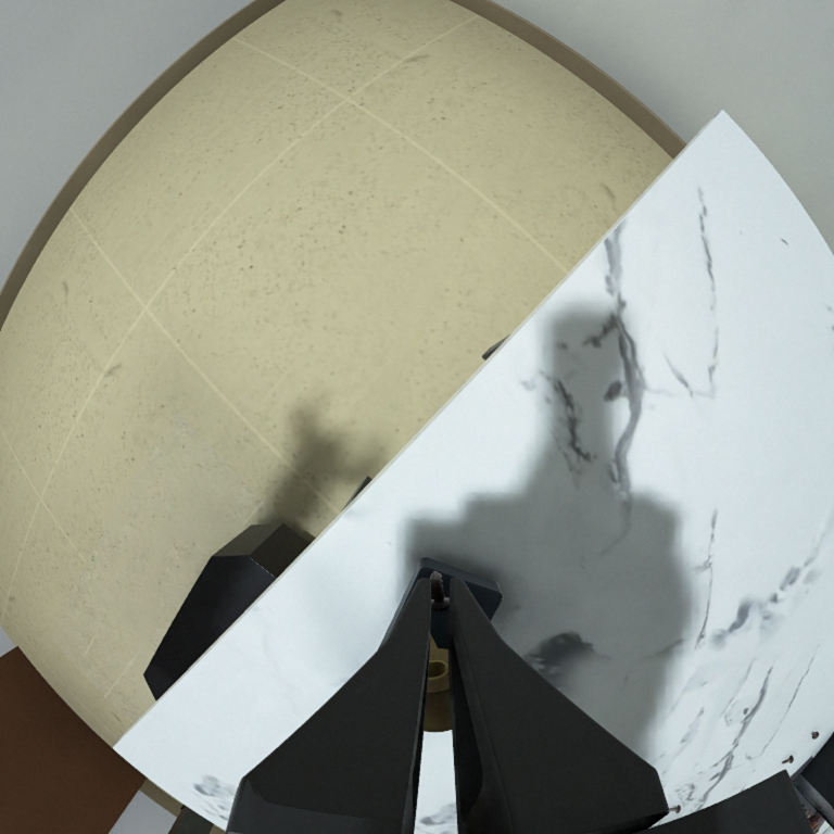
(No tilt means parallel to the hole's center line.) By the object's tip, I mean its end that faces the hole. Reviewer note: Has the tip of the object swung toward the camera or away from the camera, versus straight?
The tip has swung 6° toward the camera.
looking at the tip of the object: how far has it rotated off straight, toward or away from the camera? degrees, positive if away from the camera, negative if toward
-6°
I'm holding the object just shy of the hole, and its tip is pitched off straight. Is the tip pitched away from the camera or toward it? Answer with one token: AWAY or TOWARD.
TOWARD
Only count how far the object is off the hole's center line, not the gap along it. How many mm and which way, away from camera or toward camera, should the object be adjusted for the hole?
4 mm away from the camera.
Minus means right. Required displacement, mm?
5 mm
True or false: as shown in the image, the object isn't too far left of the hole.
True
